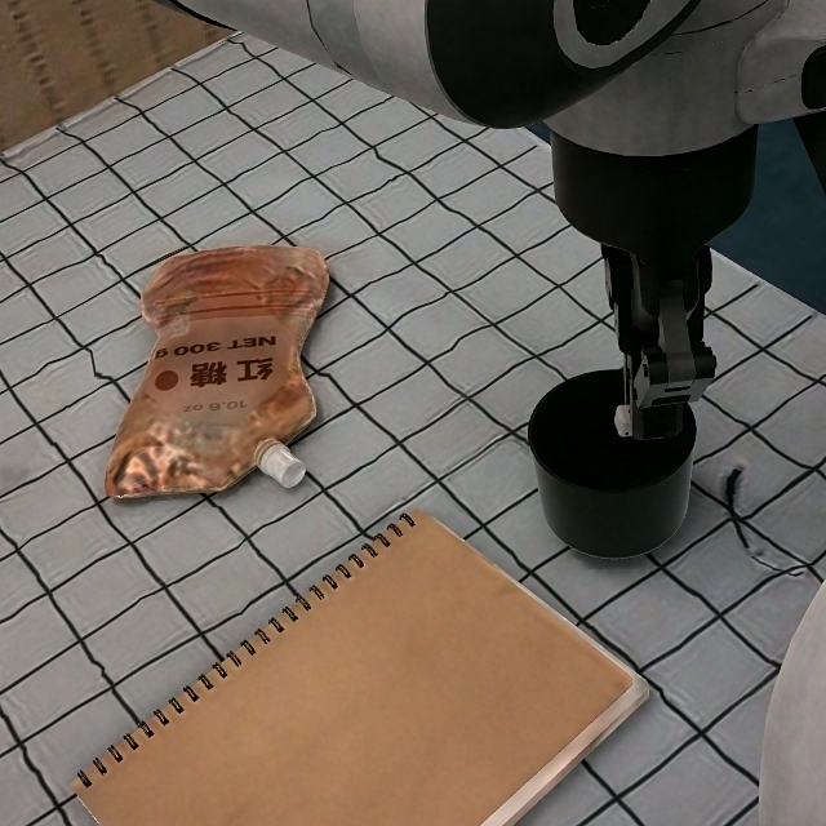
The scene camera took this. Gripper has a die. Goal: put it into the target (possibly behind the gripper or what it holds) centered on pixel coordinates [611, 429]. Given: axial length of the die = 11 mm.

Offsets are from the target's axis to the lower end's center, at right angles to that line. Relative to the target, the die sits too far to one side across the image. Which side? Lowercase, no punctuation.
right

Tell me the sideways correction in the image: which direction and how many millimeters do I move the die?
Left, 7.4 mm

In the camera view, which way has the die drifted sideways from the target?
To the right

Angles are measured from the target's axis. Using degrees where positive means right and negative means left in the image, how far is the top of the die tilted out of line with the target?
9°

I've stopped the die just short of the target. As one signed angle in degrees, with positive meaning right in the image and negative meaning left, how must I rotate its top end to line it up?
-9°

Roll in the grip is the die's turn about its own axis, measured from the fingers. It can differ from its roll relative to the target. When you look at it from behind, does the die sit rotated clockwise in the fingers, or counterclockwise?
counterclockwise

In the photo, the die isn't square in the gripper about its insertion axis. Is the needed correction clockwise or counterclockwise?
Clockwise
